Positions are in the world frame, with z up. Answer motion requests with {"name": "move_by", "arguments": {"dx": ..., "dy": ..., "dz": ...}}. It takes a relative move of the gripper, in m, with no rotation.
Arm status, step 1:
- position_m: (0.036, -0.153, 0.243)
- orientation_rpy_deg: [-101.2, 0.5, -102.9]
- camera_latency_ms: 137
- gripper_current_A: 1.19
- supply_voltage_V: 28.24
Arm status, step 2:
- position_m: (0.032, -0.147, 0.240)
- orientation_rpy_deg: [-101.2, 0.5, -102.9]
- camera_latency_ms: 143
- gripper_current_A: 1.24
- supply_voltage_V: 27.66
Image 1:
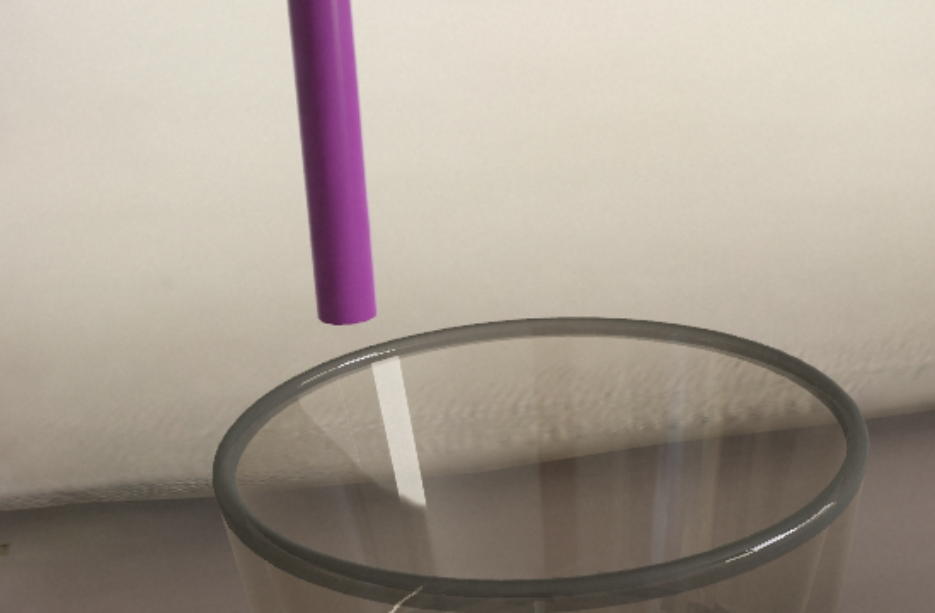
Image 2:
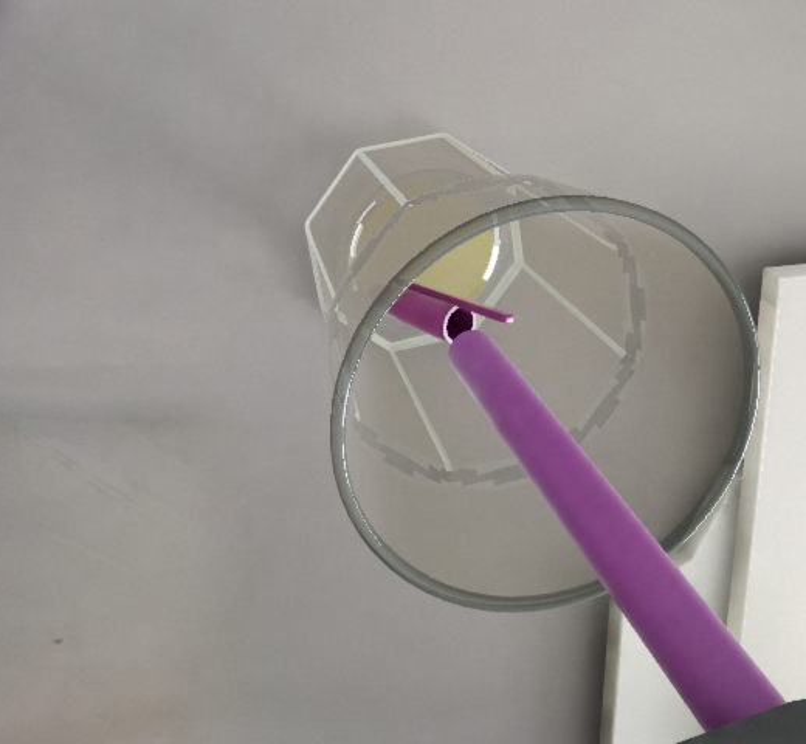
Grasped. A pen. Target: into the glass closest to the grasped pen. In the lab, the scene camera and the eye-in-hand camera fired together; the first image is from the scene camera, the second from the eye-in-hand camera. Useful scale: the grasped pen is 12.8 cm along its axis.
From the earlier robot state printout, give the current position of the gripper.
(0.032, -0.147, 0.240)

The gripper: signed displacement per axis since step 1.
(-0.004, 0.006, -0.003)

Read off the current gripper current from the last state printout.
1.24 A

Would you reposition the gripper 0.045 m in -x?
{"name": "move_by", "arguments": {"dx": -0.045, "dy": 0.000, "dz": 0.000}}
